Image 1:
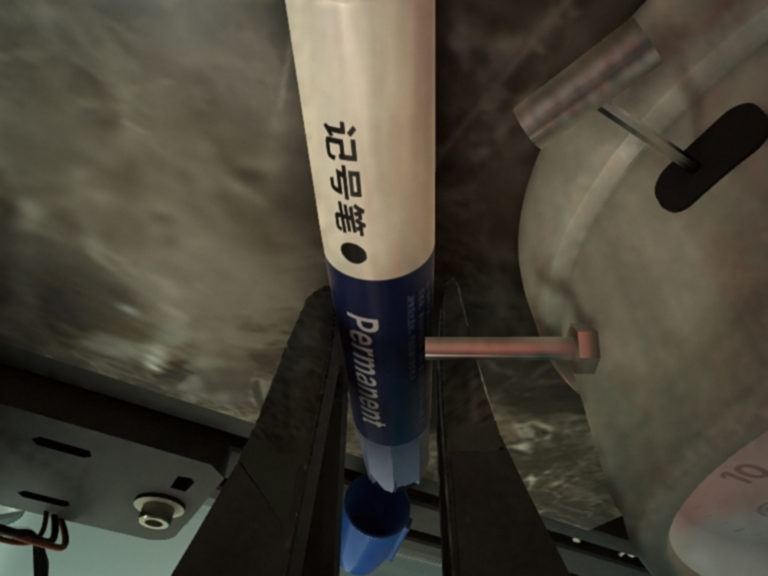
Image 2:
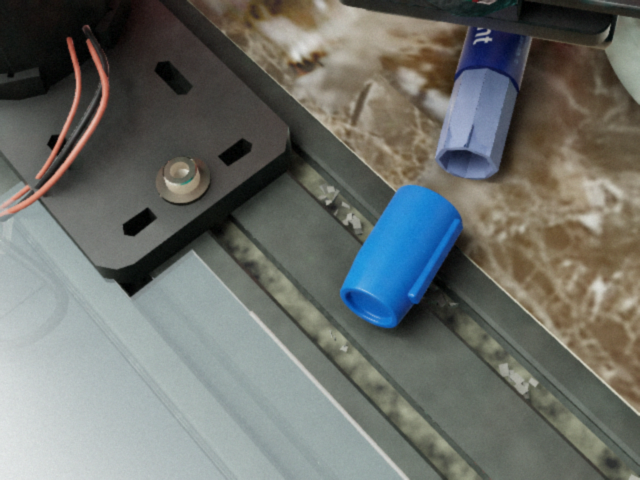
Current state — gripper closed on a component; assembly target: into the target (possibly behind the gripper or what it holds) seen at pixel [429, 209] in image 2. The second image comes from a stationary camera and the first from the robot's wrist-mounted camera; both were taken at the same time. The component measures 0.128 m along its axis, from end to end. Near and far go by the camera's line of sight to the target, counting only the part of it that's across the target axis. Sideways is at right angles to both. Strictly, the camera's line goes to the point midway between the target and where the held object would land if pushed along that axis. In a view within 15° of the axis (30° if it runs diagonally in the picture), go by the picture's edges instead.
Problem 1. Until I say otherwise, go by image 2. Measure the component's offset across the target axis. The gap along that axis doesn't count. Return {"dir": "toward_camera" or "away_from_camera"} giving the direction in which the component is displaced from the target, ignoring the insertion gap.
{"dir": "away_from_camera"}
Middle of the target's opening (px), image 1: x=377, y=503
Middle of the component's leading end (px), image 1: x=396, y=461
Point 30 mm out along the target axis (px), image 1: x=398, y=453
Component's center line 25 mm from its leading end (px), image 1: x=392, y=415
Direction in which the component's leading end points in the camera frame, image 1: [0.05, 0.70, 0.72]
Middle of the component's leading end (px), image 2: x=466, y=164
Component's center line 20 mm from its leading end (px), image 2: x=481, y=107
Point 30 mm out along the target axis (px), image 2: x=477, y=131
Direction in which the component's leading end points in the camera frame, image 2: [-0.28, 0.87, -0.41]
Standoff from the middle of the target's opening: 20.1 mm
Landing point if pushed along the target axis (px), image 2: x=433, y=217
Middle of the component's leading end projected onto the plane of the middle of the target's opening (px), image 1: x=382, y=494
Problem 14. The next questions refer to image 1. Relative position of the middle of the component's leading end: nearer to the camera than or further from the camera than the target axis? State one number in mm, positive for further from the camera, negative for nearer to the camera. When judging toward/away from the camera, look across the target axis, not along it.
3.4
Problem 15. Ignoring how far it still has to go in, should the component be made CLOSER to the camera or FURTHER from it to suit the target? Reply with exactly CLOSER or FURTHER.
CLOSER
